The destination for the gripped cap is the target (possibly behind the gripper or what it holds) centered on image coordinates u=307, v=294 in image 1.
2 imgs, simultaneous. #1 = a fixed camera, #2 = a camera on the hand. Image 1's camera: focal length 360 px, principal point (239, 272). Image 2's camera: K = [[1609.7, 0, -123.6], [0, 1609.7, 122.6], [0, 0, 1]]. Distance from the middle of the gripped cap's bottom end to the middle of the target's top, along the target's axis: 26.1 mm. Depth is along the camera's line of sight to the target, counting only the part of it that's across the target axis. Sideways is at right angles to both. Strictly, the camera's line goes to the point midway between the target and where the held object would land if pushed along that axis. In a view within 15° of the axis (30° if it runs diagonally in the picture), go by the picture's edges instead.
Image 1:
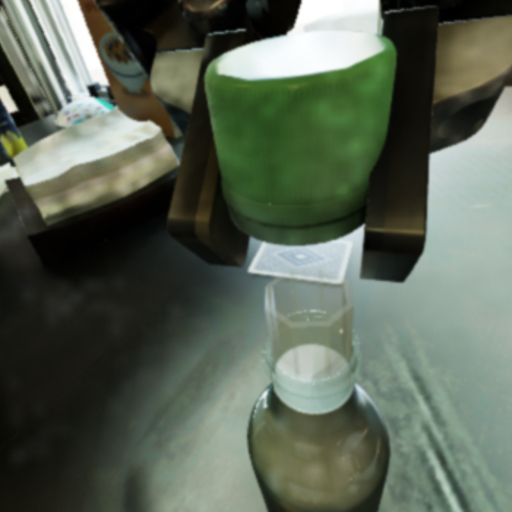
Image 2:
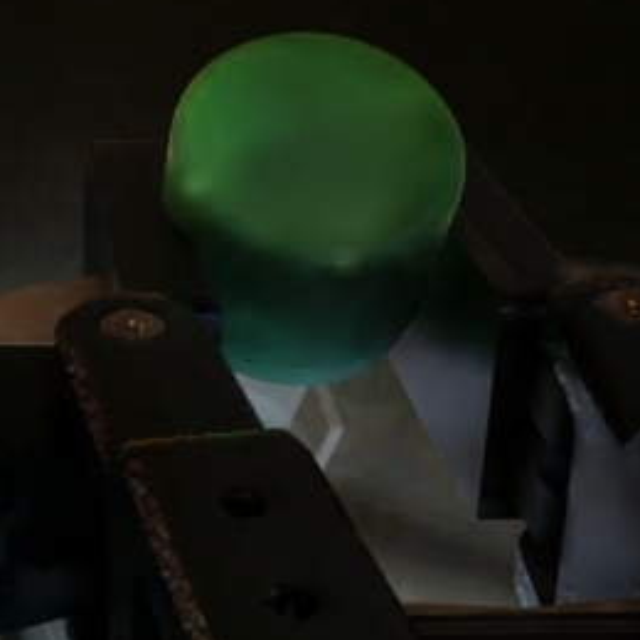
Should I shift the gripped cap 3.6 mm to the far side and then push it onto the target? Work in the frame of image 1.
No. Swing the gripped cap's tail end 3 degrees to the far side, pivoting on its leading end. Then make that move, and push it straight on.

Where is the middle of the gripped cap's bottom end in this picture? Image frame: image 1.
(299, 201)

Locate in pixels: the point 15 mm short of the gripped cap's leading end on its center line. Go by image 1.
(297, 113)

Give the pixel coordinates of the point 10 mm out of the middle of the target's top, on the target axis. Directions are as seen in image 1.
(305, 259)

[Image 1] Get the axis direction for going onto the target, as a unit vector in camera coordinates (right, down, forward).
[0.17, 0.76, 0.63]

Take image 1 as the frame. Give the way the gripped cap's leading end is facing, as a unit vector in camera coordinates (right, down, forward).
[0.14, 0.72, 0.68]

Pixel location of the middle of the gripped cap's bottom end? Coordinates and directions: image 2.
(283, 272)

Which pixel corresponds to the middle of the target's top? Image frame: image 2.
(247, 414)

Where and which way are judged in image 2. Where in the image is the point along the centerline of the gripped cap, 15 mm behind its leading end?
(306, 187)

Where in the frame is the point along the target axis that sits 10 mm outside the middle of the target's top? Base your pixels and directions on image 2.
(263, 376)

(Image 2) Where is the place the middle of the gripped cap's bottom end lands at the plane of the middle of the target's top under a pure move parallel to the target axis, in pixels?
(240, 384)

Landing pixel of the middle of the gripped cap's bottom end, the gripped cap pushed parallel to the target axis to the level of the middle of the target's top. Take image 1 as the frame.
(306, 305)

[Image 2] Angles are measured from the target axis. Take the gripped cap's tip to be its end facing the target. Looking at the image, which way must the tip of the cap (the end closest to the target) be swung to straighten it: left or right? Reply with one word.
left

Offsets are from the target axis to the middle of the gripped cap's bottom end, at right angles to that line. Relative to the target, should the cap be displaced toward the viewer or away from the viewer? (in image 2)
Toward the viewer
